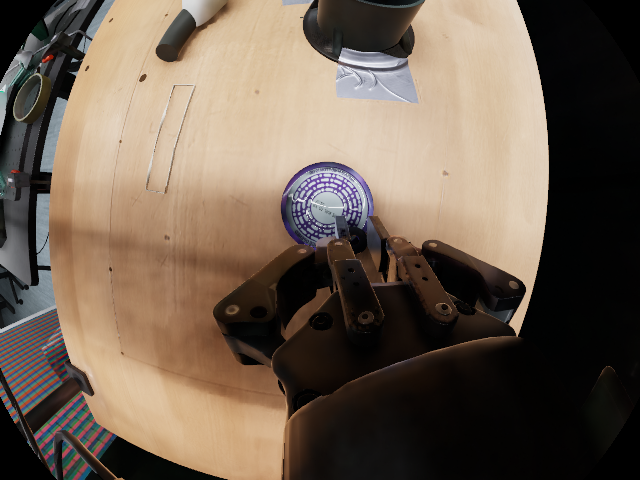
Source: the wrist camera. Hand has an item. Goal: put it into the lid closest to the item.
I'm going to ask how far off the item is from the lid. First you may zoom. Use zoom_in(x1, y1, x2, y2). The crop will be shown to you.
zoom_in(180, 100, 450, 370)
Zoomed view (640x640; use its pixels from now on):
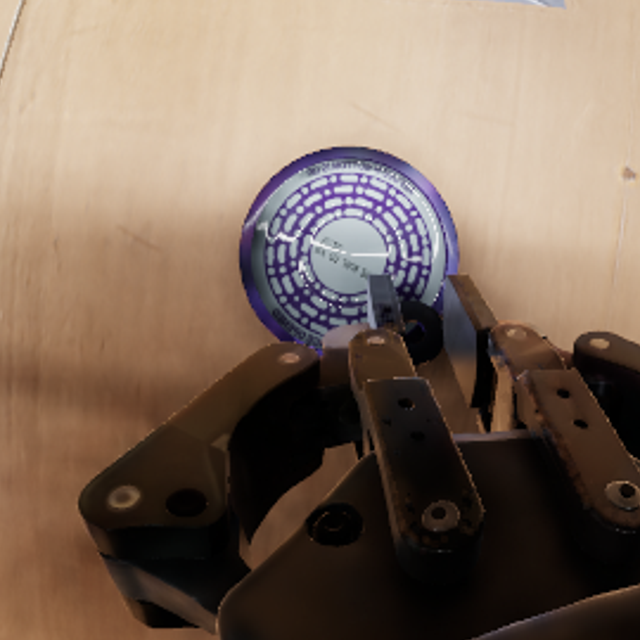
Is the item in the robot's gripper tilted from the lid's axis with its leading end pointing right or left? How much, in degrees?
Unclear from this view: somewhere between 69.0° left and 10.0° right. I'd look again from closer, or from another side.
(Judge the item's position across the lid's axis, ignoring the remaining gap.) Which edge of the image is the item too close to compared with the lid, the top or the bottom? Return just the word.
bottom
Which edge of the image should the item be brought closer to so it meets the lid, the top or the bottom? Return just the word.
top
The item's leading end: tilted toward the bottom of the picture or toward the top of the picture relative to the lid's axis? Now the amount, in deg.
Unclear from this view: probably between 0.0° and 79.0° down. A closer look or another angle would help.
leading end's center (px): [412, 333]
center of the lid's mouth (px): [350, 255]
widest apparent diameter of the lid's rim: 197 px
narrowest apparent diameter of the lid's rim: 195 px
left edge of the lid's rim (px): [250, 256]
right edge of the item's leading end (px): [445, 333]
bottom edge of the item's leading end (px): [413, 366]
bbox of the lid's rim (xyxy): [250, 157, 447, 354]
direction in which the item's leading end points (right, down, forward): [0.00, 0.31, 0.95]
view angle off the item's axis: 19.7°
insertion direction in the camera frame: [-0.02, -0.12, 0.99]
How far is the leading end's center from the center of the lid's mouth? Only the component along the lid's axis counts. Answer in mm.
Unclear when looking along the axis: about 0 to 17 mm. A side view would help.
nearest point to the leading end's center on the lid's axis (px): [350, 255]
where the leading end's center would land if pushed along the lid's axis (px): [409, 331]
